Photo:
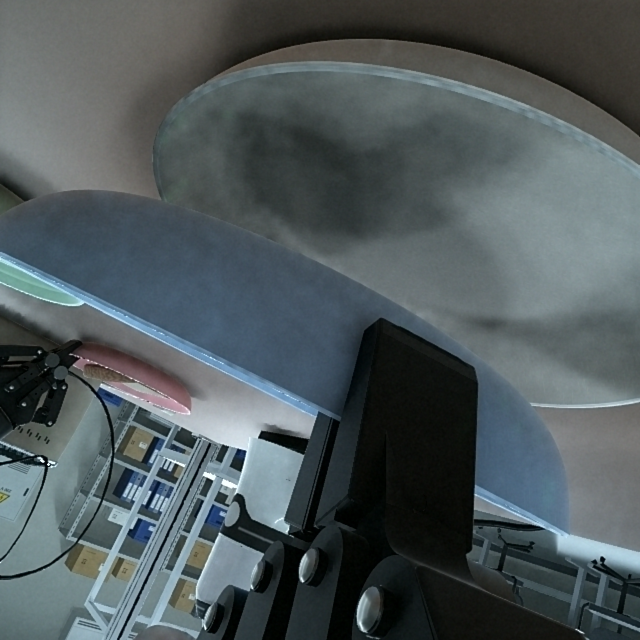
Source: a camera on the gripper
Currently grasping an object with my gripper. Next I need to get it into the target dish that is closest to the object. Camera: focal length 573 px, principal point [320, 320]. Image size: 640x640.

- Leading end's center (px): [309, 314]
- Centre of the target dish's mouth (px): [405, 290]
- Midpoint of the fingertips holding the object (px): [405, 361]
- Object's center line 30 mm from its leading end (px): [271, 391]
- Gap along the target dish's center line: 23.4 mm
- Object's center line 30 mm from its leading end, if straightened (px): [275, 392]
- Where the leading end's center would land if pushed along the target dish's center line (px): [334, 259]
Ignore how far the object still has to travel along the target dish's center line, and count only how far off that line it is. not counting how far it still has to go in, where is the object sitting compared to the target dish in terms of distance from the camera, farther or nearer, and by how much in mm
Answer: nearer, 1.6 mm
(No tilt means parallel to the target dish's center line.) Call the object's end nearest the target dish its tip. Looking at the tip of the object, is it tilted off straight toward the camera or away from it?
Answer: Toward
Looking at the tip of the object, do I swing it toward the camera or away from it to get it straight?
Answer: Away
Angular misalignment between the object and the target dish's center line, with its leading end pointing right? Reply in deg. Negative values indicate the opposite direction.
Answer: 3
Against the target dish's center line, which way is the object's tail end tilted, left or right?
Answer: Left
